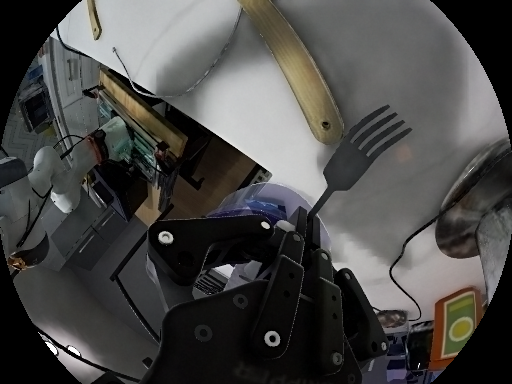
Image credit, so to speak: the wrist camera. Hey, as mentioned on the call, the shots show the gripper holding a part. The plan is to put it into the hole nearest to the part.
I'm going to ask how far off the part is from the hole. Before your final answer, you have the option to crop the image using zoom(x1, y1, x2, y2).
zoom(210, 230, 310, 330)
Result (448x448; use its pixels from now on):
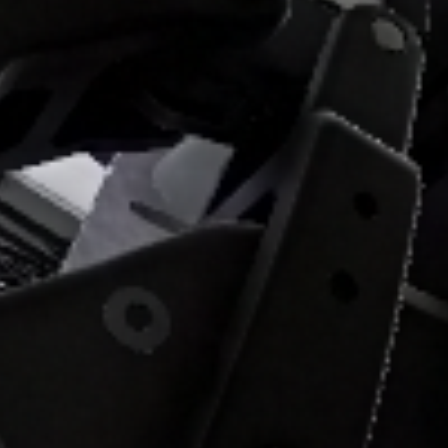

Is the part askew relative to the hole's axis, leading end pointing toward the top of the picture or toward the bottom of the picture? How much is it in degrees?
down, 13°

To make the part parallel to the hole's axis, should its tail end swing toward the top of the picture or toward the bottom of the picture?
down

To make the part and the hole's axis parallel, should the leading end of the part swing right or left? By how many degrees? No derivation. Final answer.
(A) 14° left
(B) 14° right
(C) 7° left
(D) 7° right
B

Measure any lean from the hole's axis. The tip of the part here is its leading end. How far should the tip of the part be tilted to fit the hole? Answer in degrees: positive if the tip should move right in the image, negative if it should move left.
+14°

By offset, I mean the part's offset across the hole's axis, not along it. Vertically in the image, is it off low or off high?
High

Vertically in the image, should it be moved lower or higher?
Lower
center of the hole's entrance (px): (173, 225)
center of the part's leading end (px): (178, 205)
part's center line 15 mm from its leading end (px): (207, 178)
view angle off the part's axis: 37°
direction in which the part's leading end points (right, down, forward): [-0.46, 0.73, 0.50]

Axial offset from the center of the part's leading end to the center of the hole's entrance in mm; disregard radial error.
Hard to tell at this size: probably 0 to 14 mm. A closer look would help.
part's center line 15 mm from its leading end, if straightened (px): (192, 191)
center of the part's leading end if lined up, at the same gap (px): (176, 222)
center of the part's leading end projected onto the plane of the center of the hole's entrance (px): (175, 208)
